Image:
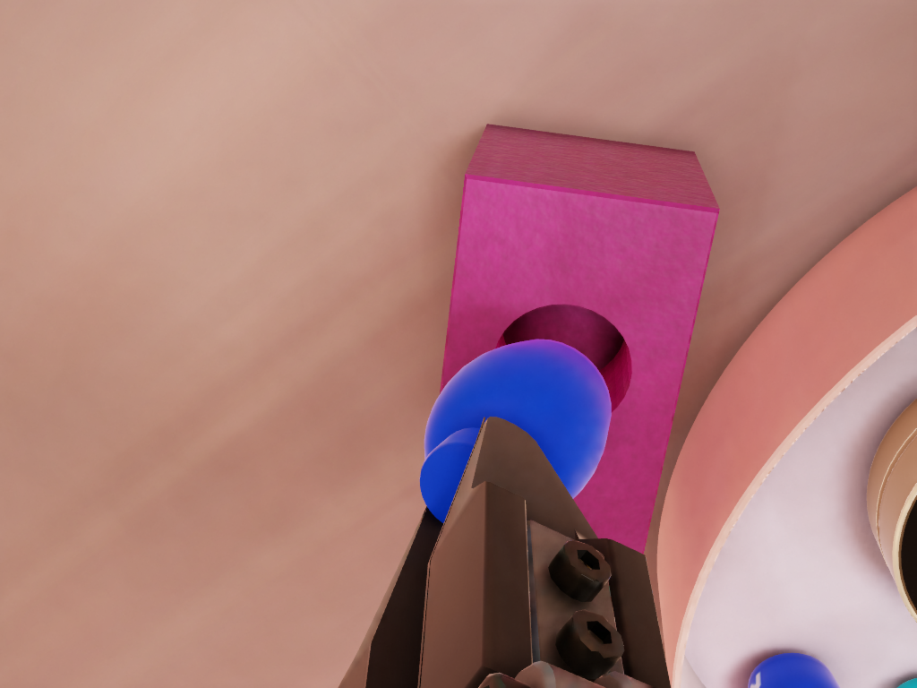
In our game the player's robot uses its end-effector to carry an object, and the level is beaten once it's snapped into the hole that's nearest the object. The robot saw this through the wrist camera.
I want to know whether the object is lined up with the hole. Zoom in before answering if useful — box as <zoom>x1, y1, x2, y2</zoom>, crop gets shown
<zoom>360, 90, 770, 500</zoom>
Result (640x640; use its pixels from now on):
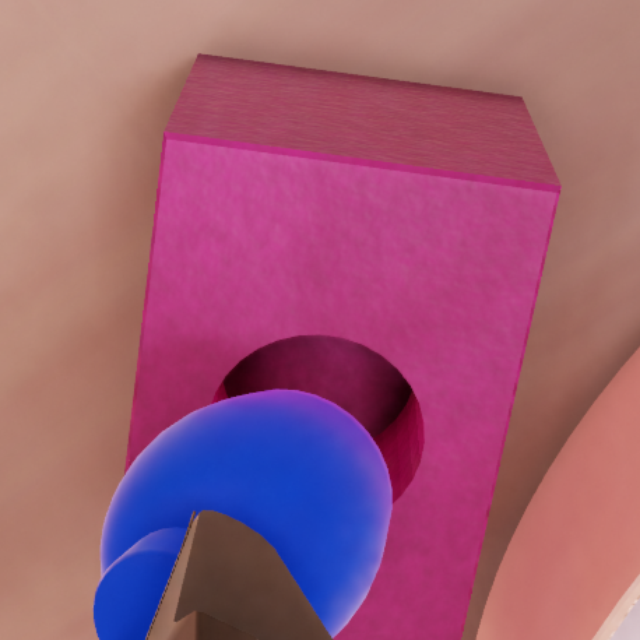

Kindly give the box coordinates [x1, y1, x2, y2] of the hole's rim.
[206, 334, 424, 532]

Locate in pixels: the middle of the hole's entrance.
(314, 436)

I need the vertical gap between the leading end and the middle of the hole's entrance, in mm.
27 mm

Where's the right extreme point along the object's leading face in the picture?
(395, 504)

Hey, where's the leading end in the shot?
(292, 488)

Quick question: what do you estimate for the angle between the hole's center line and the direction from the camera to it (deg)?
24°

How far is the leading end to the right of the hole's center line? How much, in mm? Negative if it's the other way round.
-2

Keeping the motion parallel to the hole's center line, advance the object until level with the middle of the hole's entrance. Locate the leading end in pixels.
(299, 392)

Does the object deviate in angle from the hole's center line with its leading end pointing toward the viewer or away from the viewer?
Away

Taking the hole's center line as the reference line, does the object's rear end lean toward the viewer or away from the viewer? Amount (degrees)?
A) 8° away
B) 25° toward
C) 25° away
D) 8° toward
D

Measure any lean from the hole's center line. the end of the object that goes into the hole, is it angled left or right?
right

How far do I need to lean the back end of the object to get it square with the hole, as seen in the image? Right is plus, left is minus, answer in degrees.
15°

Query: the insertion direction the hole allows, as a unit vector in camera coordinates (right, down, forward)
[0.11, -0.39, 0.91]

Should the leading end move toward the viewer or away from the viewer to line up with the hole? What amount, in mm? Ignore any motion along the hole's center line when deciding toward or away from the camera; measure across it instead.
Away, 6 mm

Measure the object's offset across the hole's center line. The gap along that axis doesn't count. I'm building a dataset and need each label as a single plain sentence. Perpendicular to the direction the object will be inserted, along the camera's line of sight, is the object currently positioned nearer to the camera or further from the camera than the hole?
It is positioned nearer to the camera.

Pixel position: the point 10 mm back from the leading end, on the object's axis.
(264, 515)
